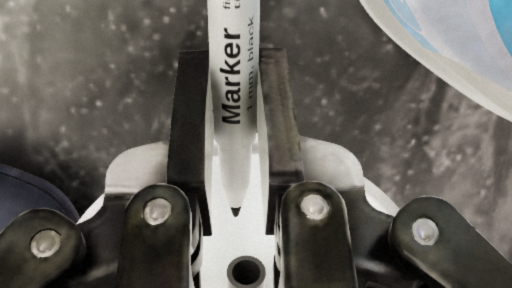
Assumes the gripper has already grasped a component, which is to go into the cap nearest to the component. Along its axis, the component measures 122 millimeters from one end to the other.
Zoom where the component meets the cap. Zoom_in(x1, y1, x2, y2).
zoom_in(150, 98, 340, 288)
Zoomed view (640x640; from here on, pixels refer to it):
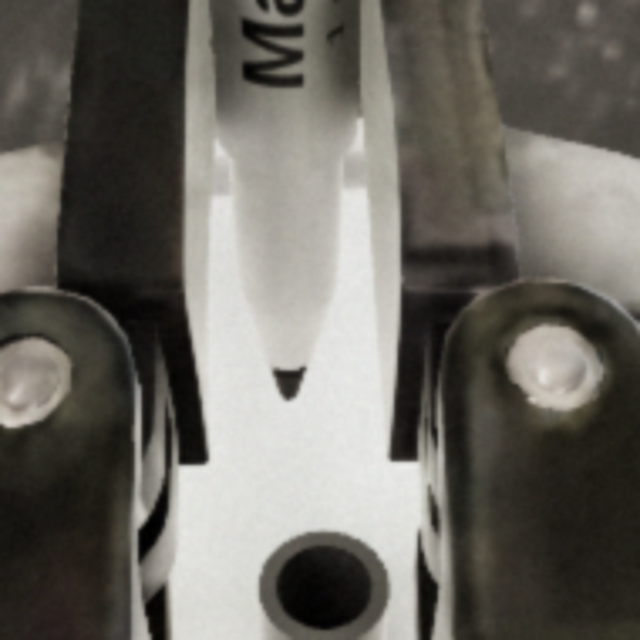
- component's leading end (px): (289, 396)
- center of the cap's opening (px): (324, 587)
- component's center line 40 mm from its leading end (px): (285, 74)
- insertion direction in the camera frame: [-0.03, 0.69, 0.72]
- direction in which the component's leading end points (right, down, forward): [-0.02, 0.68, 0.74]
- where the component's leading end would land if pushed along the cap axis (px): (288, 569)
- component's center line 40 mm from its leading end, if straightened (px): (290, 67)
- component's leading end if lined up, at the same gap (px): (329, 415)

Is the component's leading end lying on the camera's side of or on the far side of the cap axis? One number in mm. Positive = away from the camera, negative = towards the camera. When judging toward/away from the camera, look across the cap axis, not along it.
2

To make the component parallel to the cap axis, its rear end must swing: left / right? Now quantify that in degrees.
right, 0.5 degrees
